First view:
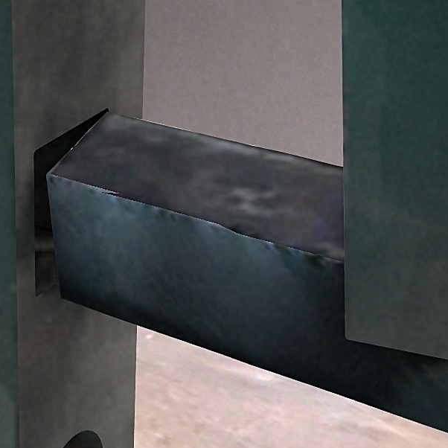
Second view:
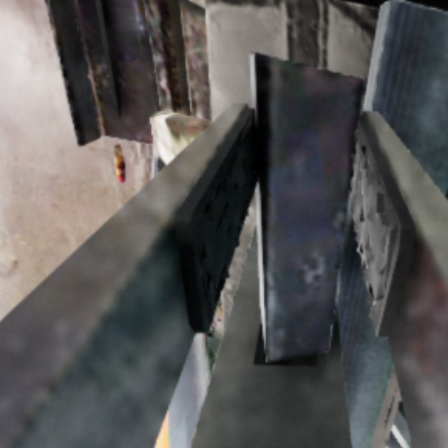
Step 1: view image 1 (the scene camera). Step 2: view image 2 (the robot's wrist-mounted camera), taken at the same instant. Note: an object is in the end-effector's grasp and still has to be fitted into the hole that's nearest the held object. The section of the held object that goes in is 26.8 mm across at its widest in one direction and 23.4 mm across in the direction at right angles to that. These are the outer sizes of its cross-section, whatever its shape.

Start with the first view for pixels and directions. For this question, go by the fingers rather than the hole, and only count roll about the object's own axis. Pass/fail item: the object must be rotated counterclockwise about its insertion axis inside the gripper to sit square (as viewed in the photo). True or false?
False
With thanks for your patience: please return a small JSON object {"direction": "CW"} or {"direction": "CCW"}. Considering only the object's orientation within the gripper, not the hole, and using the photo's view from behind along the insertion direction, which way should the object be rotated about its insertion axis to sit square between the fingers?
{"direction": "CW"}
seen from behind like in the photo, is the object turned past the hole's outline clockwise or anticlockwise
anticlockwise
